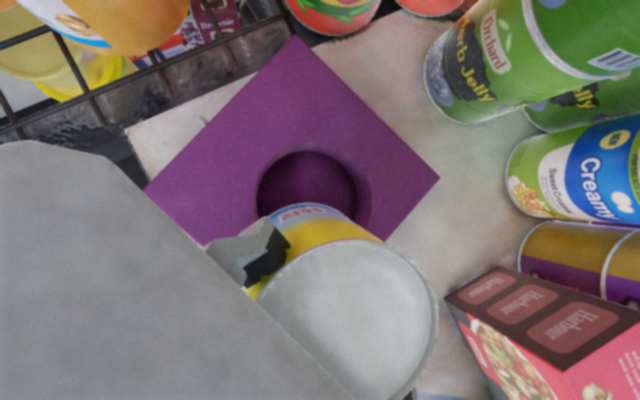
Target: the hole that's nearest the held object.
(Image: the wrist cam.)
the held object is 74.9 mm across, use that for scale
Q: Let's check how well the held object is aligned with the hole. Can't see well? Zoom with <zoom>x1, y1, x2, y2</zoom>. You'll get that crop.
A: <zoom>130, 40, 490, 400</zoom>
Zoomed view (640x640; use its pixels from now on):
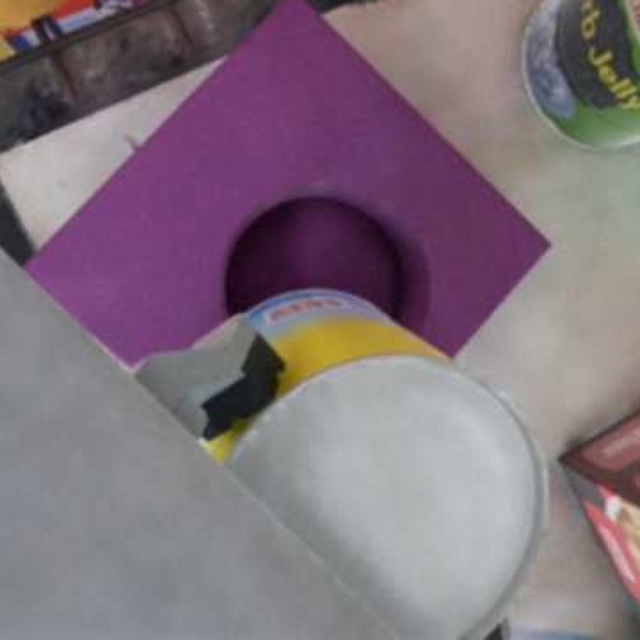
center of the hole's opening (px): [327, 288]
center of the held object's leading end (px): [312, 399]
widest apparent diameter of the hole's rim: 214 px
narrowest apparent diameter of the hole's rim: 211 px
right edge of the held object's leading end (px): [417, 392]
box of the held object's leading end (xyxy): [196, 288, 417, 503]
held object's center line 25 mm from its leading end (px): [329, 428]
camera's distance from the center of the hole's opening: 20.7 cm
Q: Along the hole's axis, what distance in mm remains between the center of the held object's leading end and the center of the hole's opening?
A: Can't tell exactly when looking along the axis: about 0 to 18 mm. A side view would settle it.
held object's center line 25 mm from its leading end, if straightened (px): [320, 416]
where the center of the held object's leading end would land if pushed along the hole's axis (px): [308, 391]
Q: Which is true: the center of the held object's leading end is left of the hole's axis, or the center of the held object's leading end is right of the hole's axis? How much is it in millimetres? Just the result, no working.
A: 7 mm left
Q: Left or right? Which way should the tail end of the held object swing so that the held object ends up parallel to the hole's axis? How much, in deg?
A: 6.0° left
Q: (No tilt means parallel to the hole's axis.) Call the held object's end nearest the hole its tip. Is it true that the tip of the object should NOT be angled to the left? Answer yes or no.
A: yes
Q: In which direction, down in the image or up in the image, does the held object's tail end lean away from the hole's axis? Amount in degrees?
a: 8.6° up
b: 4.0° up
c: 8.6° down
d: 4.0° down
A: c
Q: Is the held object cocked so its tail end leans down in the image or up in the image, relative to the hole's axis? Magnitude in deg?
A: 8.6° down
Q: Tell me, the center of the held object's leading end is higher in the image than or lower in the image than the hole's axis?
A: lower
